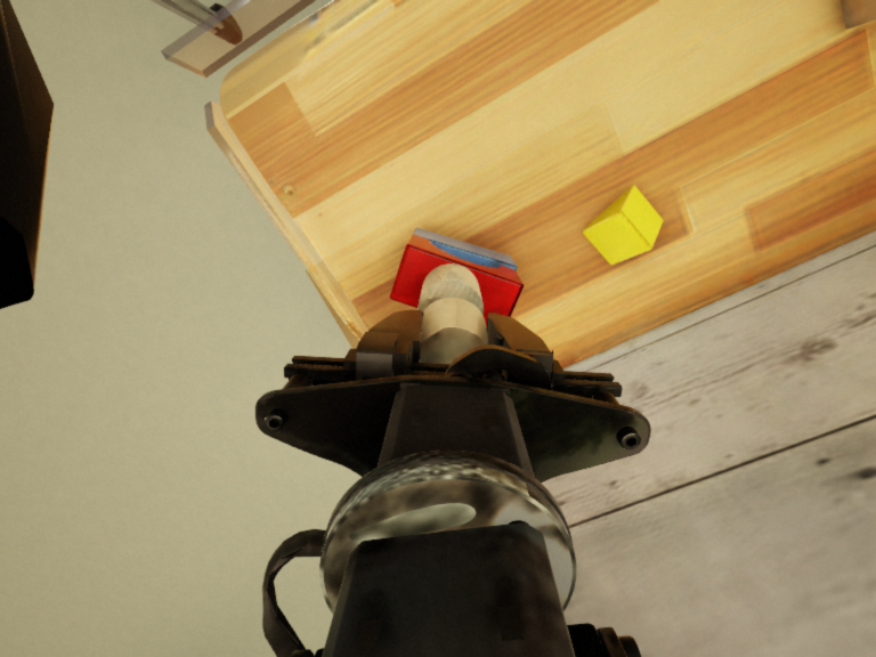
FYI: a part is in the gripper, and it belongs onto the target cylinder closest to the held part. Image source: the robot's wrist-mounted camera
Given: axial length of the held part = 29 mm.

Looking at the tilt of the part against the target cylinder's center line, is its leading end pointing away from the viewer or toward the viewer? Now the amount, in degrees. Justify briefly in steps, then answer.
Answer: If it were straight, the part would be seen about 21° from end-on
It's seen about 24° from end-on
Its tail end leans 24 - 21 = 3° away from the viewer, so its leading end points toward the viewer
=> toward, 3°
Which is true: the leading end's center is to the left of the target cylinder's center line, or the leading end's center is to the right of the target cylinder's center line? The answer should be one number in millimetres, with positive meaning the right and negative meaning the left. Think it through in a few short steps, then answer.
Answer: Leading end at (451, 329), target cylinder at (450, 311)
Gap along the axis ≈ 7.3 mm
Pushed straight on, it lands at (451, 322)
Its miss has a component of 1.1 px to the right
Scale that way ≈ 2.34 px/mm
Offset = 1.1 / 2.34 = 0.5 mm
=> +0.5
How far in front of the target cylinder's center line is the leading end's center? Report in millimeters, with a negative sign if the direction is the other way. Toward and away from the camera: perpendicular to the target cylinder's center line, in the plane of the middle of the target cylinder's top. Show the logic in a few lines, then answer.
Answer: Leading end at (451, 329), target cylinder at (450, 311)
Gap along the axis ≈ 7.3 mm
Pushed straight on, it lands at (451, 322)
Its miss has a component of 11.0 px away from the viewer
Scale that way ≈ 2.2 px/mm
Offset = 11.0 / 2.2 = 5.0 mm
=> -5.0
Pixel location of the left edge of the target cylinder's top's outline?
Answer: (417, 312)
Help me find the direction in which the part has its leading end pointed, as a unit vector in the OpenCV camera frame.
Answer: [0.03, -0.41, 0.91]
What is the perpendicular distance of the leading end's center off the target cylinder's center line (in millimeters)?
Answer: 5.0 mm
